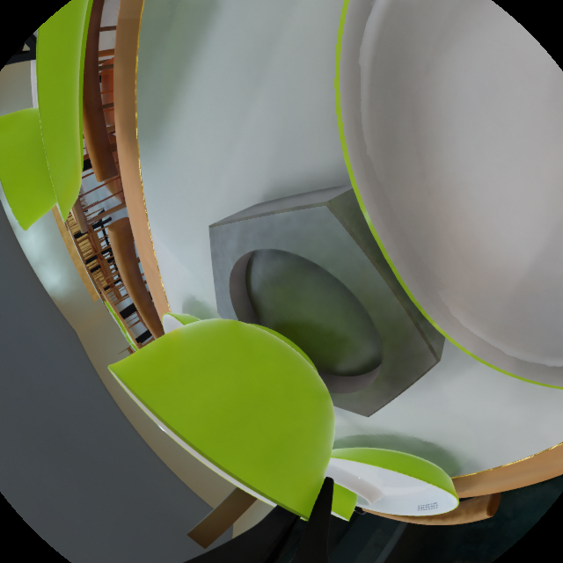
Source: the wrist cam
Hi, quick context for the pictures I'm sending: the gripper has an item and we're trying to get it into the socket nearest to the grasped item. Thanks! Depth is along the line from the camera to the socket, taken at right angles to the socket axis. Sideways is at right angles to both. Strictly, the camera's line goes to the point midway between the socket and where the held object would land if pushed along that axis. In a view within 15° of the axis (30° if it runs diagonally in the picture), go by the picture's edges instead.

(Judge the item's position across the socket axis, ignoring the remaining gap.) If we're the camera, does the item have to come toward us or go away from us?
toward us

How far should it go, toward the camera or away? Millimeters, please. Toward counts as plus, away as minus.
+30.8 mm

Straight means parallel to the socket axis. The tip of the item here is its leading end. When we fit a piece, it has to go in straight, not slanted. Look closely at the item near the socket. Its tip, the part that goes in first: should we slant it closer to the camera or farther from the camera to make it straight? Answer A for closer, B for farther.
A

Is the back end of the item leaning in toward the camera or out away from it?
toward

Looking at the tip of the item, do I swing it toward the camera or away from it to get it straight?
Toward

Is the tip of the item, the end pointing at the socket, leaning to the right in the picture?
No
